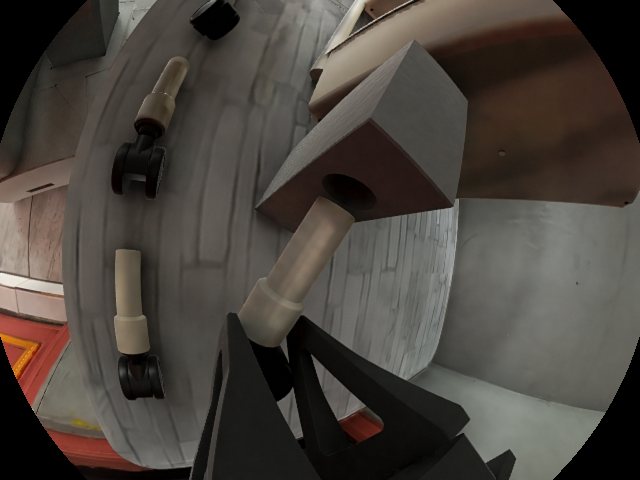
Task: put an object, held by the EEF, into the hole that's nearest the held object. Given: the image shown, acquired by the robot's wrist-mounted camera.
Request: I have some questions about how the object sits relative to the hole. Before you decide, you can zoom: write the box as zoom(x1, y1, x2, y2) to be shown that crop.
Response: zoom(160, 110, 460, 410)
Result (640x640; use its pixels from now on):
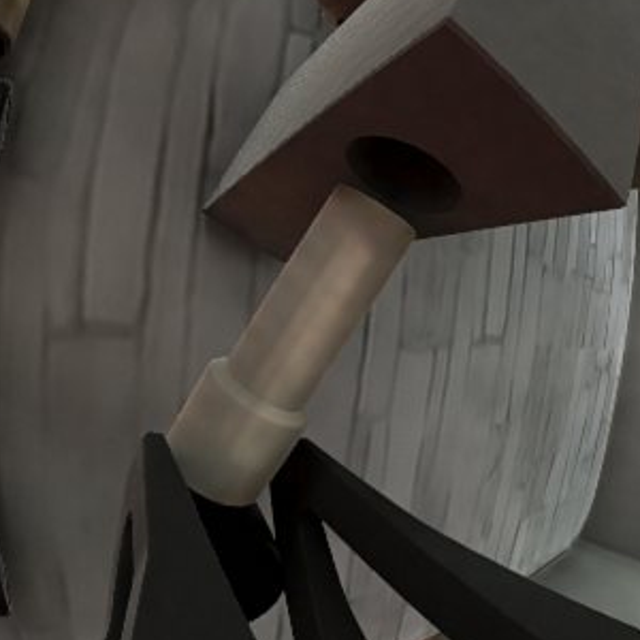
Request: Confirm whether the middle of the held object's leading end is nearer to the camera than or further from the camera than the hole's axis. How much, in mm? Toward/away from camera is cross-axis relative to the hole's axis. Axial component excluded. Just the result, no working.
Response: 7.3 mm further
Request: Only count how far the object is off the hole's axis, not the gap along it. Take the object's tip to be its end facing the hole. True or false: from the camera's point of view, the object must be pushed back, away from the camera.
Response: False
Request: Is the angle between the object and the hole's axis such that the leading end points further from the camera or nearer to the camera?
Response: nearer
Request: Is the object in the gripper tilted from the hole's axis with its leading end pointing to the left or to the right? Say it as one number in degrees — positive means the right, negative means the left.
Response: +6
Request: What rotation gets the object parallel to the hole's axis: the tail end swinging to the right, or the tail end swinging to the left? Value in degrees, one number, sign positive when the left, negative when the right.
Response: -6
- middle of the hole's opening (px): x=403, y=177
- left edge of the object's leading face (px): x=337, y=183
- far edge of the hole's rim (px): x=390, y=201
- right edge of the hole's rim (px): x=460, y=206
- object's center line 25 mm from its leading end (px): x=297, y=333
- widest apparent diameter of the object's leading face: 93 px
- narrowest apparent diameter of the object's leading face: 11 px
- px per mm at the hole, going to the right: 6.4
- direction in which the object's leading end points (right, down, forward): [0.54, -0.84, -0.04]
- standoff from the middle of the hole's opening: 3.6 mm
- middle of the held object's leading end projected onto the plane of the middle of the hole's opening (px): x=386, y=191
